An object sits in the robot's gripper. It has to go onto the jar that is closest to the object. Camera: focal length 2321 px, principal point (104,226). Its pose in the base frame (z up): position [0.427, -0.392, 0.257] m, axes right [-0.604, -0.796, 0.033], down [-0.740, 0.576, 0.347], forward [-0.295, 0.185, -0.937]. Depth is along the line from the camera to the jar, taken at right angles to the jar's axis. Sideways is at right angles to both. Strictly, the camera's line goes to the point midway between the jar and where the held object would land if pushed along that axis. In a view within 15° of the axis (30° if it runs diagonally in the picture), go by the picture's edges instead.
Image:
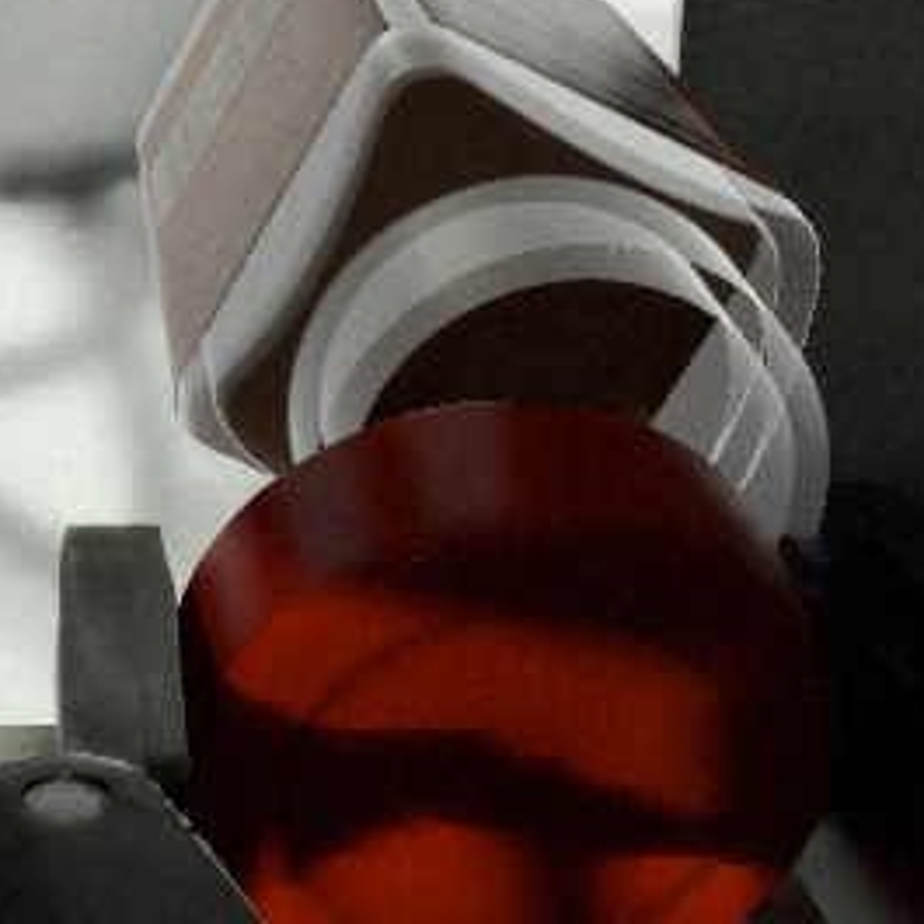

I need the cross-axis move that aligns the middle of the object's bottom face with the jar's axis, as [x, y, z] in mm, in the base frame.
[2.4, -11.7, 0.0]

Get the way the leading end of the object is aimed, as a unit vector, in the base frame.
[0.14, -0.10, -0.99]

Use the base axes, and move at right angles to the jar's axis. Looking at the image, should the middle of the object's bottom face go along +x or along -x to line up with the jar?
+x

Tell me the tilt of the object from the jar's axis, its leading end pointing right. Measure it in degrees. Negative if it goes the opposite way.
4

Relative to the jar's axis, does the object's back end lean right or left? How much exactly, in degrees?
left, 4 deg

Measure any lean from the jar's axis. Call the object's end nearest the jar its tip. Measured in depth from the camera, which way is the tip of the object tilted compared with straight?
Toward the camera

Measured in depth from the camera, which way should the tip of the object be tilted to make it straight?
Away from the camera

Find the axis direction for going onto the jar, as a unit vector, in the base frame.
[0.00, 0.00, -1.00]

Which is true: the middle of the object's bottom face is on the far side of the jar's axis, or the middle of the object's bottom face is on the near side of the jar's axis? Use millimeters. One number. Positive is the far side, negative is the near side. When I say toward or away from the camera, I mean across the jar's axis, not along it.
5.2

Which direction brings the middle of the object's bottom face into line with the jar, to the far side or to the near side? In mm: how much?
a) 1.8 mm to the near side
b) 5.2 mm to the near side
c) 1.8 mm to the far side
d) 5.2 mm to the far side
b

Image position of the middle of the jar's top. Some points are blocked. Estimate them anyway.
(571,490)

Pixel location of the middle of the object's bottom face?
(477,654)

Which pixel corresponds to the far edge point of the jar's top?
(654,697)

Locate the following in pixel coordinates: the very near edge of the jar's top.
(480,266)

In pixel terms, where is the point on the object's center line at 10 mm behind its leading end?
(502,752)

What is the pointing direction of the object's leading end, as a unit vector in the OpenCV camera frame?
[-0.03, -0.50, 0.86]

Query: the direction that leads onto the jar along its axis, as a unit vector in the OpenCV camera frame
[-0.03, -0.35, 0.94]

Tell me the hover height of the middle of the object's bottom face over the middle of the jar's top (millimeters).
7.8 mm

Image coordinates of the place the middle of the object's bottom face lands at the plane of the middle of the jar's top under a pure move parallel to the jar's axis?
(458,600)
